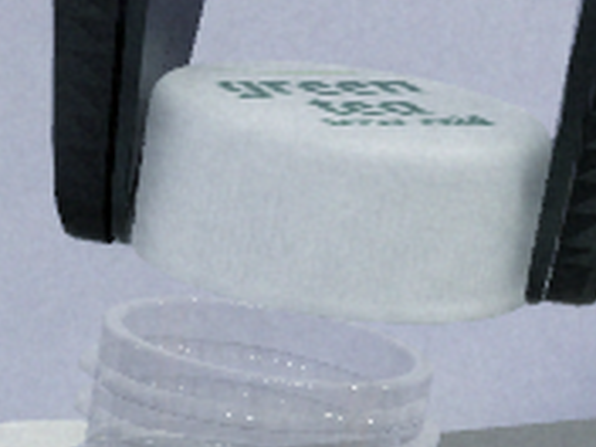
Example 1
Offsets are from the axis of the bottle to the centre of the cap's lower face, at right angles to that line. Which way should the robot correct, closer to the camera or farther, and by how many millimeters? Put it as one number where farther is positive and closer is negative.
-4.7 mm
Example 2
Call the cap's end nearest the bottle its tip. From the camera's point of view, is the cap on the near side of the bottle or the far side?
The far side.
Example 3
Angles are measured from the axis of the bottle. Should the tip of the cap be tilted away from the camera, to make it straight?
No
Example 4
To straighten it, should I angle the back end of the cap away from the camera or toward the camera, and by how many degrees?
Away from the camera, 4 degrees
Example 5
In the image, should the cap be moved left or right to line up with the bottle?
Left
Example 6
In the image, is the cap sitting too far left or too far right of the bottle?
Right
